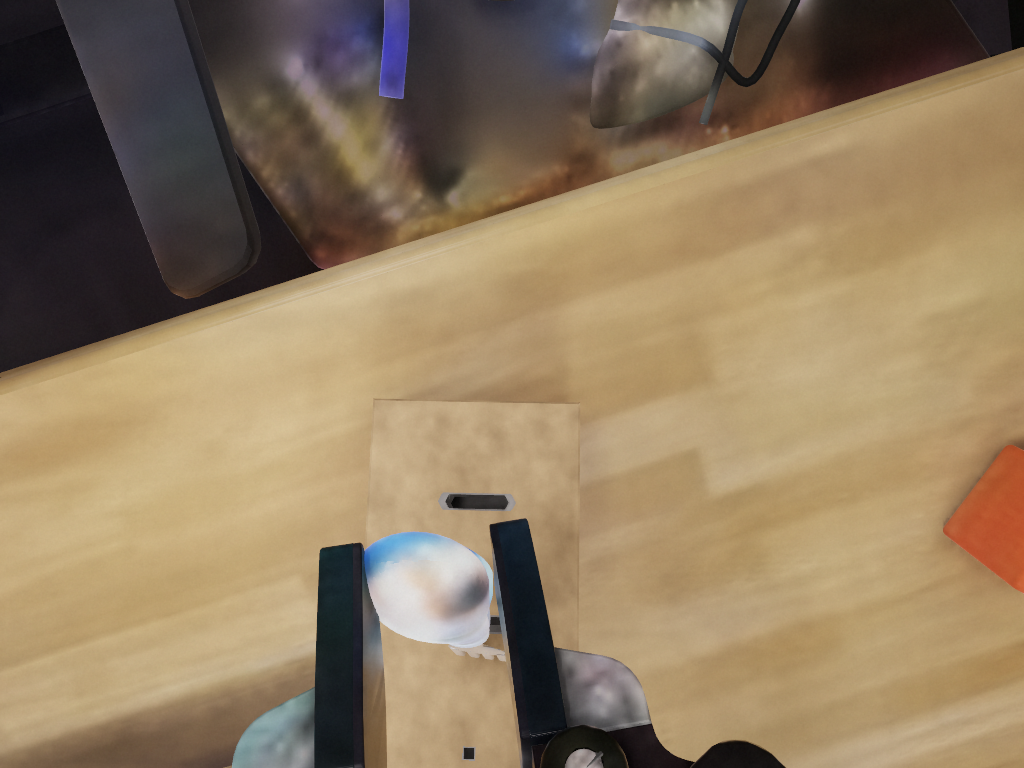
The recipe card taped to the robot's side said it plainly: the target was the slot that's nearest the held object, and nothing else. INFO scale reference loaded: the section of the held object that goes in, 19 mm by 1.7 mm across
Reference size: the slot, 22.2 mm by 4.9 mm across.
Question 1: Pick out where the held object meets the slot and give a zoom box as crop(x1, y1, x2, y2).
crop(420, 598, 590, 768)
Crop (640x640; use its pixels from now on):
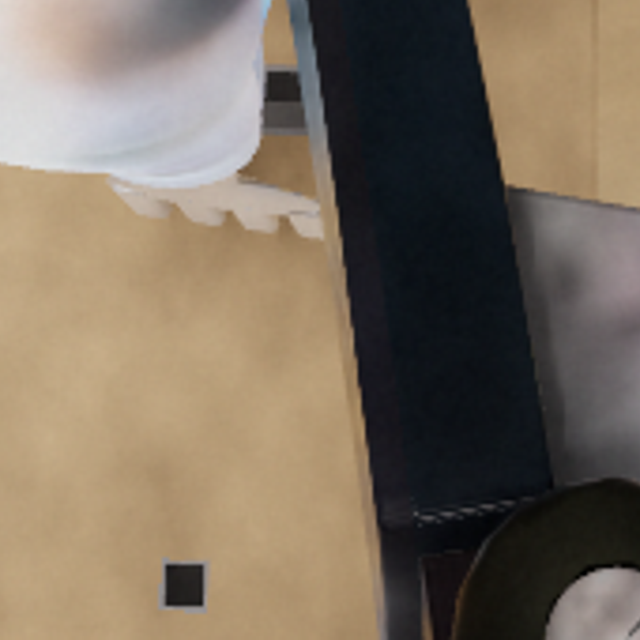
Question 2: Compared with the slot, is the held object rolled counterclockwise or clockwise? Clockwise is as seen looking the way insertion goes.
Clockwise
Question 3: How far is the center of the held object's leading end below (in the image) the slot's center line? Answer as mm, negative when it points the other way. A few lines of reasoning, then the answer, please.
Leading end at [234, 218], slot at [199, 97]
Gap along the axis ≈ 2.9 mm
Pushed straight in, it lands at [236, 213]
Its miss has a component of 115.6 px down in the image
Scale that way ≈ 11.66 px/mm
Offset = 115.6 / 11.66 = 9.9 mm
Answer: 9.9
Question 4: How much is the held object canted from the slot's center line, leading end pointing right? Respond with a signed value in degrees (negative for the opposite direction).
1
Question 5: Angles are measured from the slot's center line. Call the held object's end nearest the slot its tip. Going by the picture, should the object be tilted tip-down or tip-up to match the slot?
tip-up
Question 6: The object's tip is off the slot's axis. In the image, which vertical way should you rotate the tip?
Up
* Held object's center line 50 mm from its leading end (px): [181, 145]
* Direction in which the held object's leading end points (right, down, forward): [0.04, 0.43, 0.90]
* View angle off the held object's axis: 7 degrees
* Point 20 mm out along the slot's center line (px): [182, 126]
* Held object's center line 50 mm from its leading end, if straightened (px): [192, 329]
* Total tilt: 14 degrees
